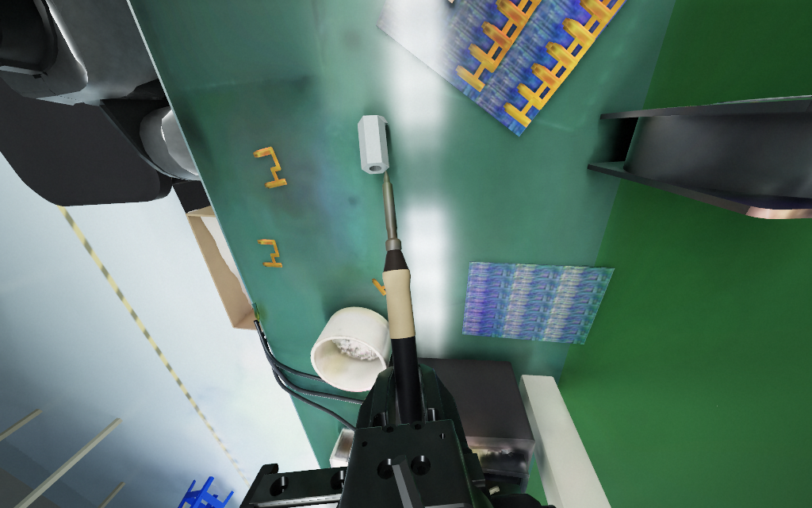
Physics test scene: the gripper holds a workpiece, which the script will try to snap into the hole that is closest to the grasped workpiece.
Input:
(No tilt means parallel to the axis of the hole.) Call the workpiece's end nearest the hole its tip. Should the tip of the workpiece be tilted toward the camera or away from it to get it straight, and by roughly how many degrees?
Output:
Toward the camera, 5°
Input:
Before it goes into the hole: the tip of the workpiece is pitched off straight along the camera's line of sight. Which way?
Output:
Away from the lens
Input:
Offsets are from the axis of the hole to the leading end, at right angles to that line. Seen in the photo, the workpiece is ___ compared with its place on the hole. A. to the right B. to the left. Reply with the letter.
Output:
A
